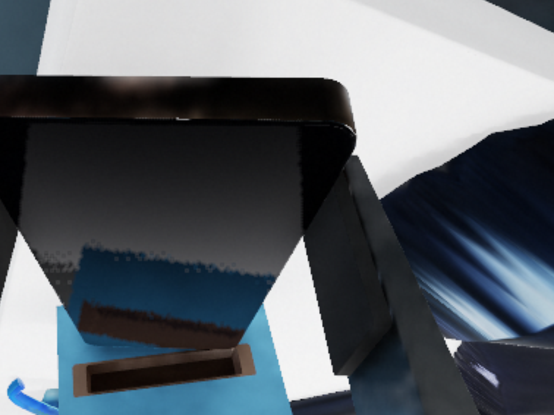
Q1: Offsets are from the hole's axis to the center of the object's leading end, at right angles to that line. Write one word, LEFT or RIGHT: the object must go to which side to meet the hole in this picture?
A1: RIGHT
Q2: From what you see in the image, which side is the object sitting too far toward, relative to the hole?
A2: The left
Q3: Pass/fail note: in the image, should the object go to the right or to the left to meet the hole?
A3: To the right
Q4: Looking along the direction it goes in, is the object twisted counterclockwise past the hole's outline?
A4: No.
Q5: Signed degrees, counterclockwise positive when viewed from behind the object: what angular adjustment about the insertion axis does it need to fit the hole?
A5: +9
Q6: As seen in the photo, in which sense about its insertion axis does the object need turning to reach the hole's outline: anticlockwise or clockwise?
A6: anticlockwise
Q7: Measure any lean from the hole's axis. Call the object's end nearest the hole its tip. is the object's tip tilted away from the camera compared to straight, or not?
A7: yes
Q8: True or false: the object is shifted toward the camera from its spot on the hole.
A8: False
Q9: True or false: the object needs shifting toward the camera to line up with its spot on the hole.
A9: True
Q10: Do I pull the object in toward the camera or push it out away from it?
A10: Pull it in toward the camera, 15.1 mm.
